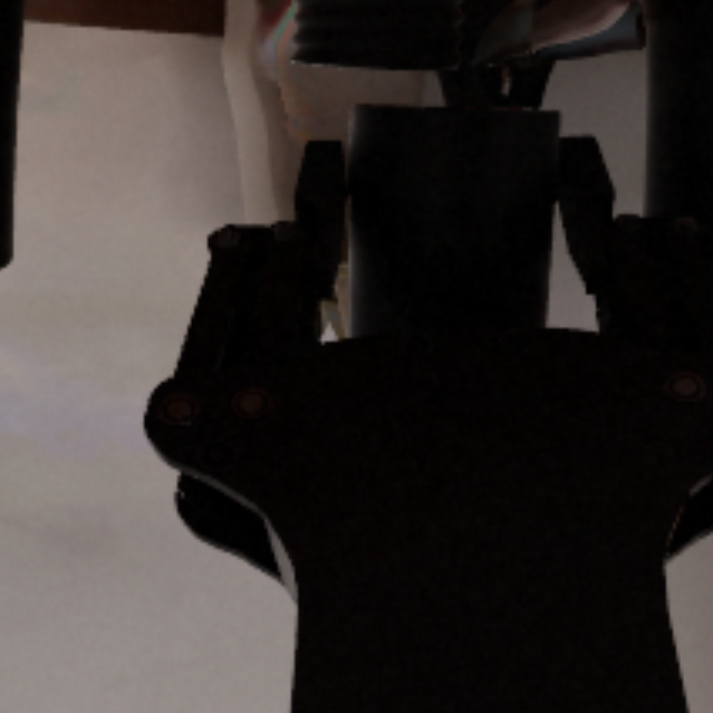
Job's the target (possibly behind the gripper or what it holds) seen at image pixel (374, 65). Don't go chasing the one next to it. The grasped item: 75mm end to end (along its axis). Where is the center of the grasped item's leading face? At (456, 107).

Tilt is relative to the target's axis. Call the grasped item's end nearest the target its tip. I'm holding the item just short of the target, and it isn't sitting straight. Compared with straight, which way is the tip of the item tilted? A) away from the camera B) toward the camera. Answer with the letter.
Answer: A

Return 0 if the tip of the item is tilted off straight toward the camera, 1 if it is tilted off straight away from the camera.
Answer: 1

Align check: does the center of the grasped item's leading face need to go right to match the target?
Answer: no

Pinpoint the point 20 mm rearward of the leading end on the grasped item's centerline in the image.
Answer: (452, 203)

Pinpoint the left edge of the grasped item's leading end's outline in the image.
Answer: (351, 103)

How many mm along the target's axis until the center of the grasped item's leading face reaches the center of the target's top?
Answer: 8.0 mm

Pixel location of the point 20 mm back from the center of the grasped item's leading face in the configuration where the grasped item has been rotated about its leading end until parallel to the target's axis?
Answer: (451, 202)

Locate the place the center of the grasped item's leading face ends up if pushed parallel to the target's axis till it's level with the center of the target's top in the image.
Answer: (457, 69)
